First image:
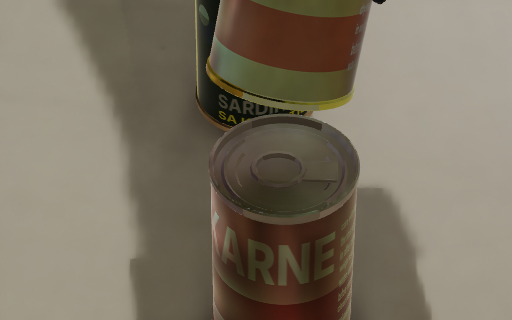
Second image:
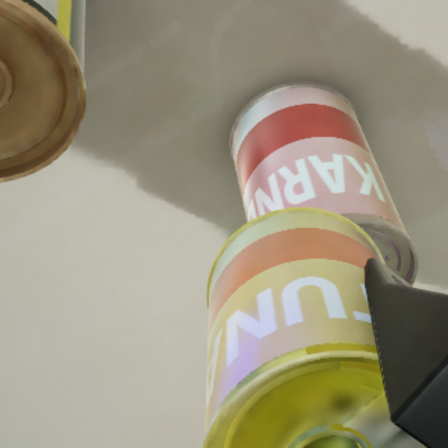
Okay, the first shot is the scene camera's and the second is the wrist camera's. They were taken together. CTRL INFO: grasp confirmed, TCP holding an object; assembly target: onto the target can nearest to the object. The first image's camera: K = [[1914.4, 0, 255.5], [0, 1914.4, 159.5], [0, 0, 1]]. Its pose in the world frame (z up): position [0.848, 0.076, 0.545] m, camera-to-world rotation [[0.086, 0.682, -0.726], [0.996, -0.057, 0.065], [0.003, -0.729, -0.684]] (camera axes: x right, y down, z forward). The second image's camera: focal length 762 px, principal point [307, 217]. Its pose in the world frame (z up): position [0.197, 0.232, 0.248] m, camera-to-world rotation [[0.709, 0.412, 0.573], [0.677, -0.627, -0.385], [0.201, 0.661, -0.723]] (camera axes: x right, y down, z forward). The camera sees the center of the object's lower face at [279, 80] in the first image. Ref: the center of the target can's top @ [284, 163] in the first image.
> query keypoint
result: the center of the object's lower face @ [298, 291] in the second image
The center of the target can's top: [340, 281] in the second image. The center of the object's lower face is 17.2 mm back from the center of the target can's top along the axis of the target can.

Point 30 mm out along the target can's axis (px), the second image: [364, 352]
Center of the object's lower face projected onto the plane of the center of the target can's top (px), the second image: [287, 251]
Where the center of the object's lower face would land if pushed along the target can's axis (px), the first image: [279, 116]
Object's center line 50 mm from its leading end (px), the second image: [317, 388]

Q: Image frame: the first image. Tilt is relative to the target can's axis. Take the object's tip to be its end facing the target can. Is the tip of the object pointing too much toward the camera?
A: Yes

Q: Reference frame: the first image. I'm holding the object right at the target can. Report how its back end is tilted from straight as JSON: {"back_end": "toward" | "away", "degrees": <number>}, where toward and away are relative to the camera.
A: {"back_end": "away", "degrees": 19}
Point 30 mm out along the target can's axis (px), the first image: [285, 99]
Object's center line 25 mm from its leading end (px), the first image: [292, 15]

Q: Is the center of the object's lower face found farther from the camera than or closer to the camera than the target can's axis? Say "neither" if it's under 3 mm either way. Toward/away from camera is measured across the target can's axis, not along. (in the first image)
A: Farther
